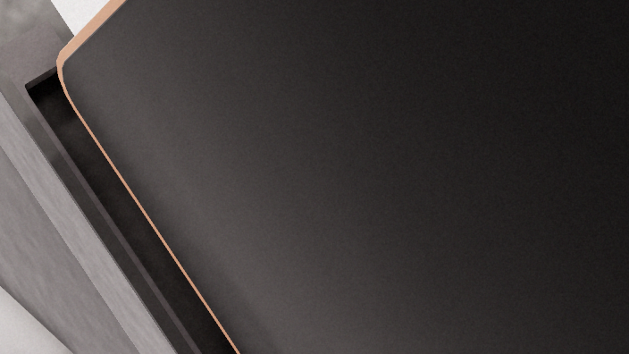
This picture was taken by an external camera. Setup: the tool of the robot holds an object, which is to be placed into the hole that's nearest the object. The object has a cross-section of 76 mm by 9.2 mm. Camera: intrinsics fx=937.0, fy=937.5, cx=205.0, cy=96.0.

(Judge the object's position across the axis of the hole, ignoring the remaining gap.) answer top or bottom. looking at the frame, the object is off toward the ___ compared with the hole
top
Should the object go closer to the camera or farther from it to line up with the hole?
Closer
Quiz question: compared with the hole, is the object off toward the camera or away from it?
Away from it
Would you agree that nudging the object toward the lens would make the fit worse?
No
